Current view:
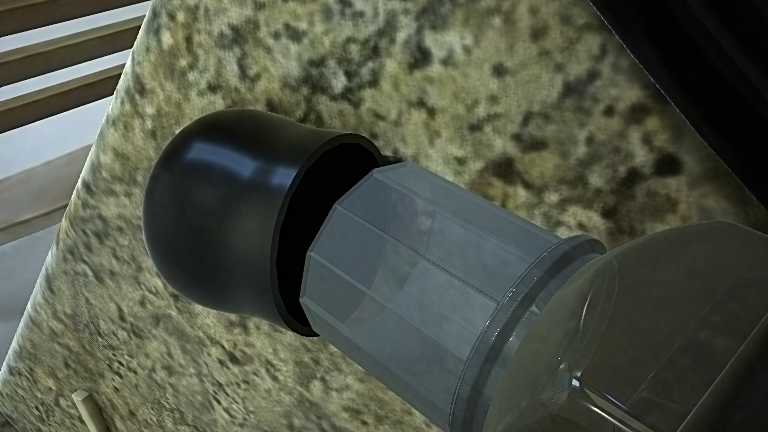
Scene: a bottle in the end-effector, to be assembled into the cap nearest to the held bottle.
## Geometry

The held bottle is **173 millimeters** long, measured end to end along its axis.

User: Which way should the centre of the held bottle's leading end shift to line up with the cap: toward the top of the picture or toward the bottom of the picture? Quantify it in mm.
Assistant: 1.1 mm up
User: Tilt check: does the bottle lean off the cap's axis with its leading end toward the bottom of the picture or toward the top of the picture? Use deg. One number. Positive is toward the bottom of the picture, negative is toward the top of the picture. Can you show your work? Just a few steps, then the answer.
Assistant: Leading end at [374, 251]
50 mm back along its center line: [584, 384]
If it were straight, that would be at [616, 317]
The difference has a component of 71.5 px toward the bottom of the picture
At about 5.86 px/mm, that's 71.5 / 5.86 = 12.2 mm
Its rear end leans asin(12.2 / 50) = 14° that way, so its leading end points toward the top of the picture
=> -14
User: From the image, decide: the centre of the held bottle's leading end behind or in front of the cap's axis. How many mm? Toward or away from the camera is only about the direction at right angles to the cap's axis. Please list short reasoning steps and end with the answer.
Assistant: Leading end at [374, 251], cap at [338, 236]
Gap along the axis ≈ 11.8 mm
Pushed straight in, it lands at [328, 238]
Its miss has a component of 9.0 px toward the viewer
Scale that way ≈ 2.46 px/mm
Offset = 9.0 / 2.46 = 3.7 mm
=> 3.7 mm in front
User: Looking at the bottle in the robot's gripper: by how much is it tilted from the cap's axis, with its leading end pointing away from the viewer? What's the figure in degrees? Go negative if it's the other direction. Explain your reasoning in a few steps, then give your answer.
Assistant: If it were straight, the bottle would be seen about 61° from end-on
It's seen about 57° from end-on
Its rear end leans 61 - 57 = 4° toward the viewer, so its leading end points away from the viewer
=> 4
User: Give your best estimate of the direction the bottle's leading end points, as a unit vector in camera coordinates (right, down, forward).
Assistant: [-0.72, -0.42, 0.55]
